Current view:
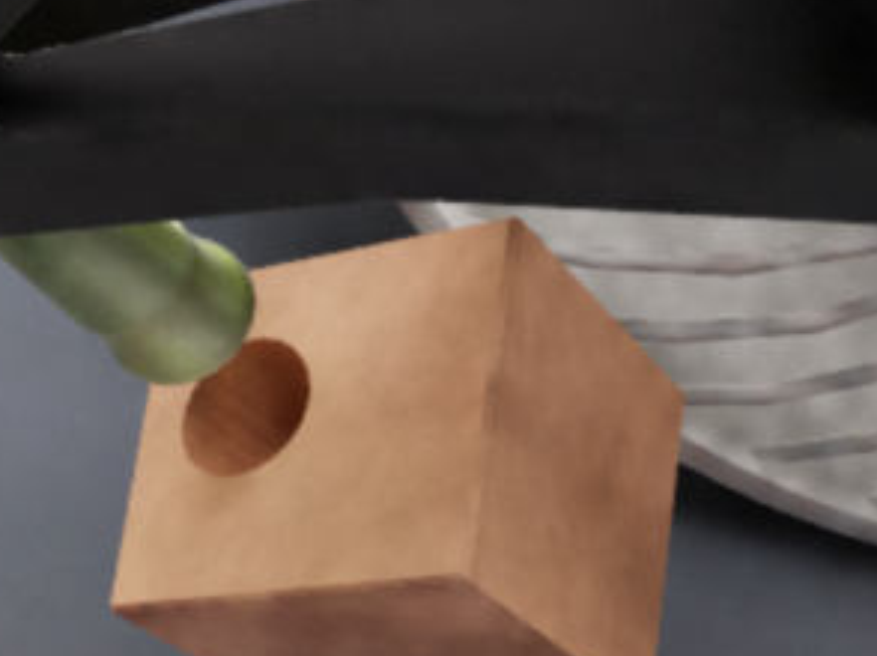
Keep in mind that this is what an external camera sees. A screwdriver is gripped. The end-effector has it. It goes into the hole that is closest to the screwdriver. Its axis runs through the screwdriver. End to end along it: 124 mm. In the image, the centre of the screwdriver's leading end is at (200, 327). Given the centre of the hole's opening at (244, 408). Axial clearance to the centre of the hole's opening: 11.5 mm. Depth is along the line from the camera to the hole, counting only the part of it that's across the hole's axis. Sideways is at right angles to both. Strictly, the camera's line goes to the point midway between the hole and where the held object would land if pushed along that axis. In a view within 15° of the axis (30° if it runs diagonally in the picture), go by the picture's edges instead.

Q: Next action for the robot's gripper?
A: Move the screwdriver 2.8 mm toward the bottom of the picture and 3.2 mm further from the camera. Then guide it straight in.
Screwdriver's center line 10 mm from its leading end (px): (116, 259)
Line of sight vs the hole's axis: 45°
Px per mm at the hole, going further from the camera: 9.3
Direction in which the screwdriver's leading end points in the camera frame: [0.54, 0.28, 0.80]
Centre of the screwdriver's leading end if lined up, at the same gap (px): (153, 341)
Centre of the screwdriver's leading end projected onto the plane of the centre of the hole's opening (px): (290, 396)
